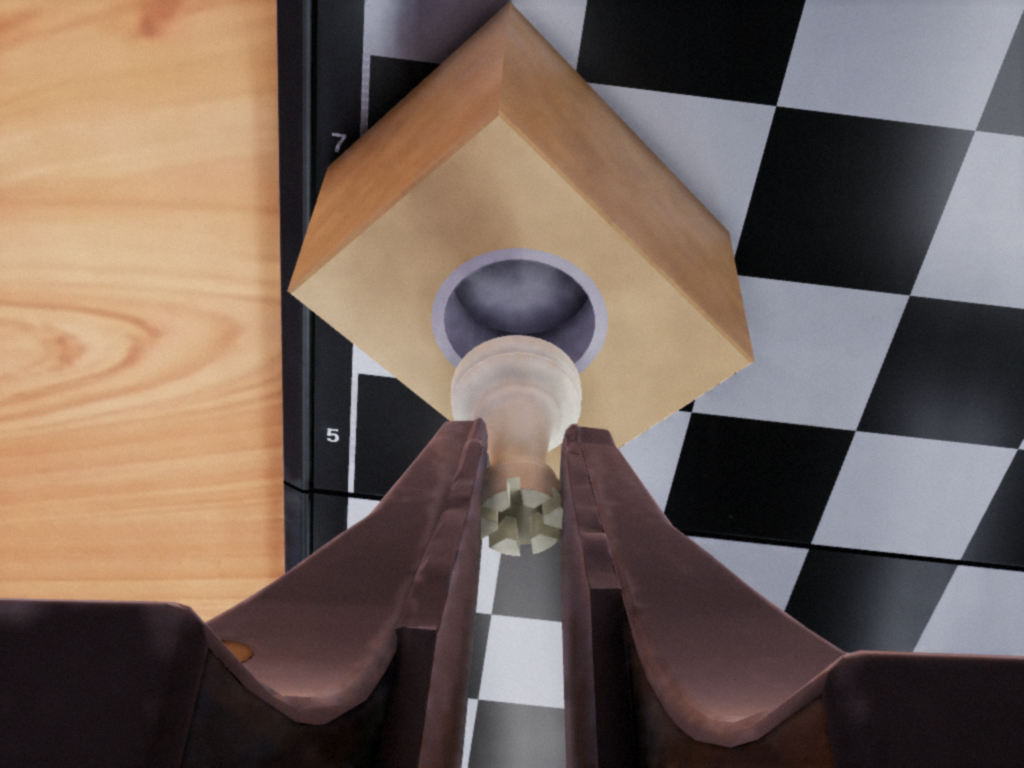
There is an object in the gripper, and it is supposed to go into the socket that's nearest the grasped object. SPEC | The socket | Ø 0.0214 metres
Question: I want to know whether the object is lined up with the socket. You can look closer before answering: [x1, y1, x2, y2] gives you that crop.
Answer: [320, 100, 790, 570]
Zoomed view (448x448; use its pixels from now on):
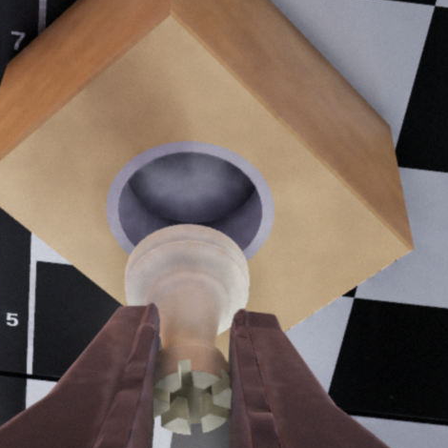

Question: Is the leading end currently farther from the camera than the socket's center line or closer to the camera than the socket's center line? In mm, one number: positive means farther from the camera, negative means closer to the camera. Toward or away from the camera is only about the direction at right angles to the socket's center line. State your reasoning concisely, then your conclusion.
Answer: Leading end at (186, 273), socket at (190, 212)
Gap along the axis ≈ 8.6 mm
Pushed straight in, it lands at (188, 237)
Its miss has a component of 25.1 px farther from the camera
Scale that way ≈ 5.35 px/mm
Offset = 25.1 / 5.35 = 4.7 mm
=> 4.7

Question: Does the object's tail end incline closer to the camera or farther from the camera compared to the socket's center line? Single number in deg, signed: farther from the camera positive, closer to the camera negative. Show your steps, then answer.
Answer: If it were straight, the object would be seen about 39° from end-on
It's seen about 37° from end-on
Its tail end leans 39 - 37 = 2° closer to the camera, so its leading end points farther from the camera
=> -2

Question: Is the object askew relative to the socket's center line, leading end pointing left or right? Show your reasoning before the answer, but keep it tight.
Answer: Leading end at (186, 273)
20 mm back along its center line: (189, 364)
If it were straight, that would be at (181, 369)
The difference has a component of 8.0 px right
At about 7.61 px/mm, that's 8.0 / 7.61 = 1.1 mm
Its tail end leans asin(1.1 / 20) = 3° that way, so its leading end points left
=> left
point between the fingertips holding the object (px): (193, 300)
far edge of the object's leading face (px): (184, 321)
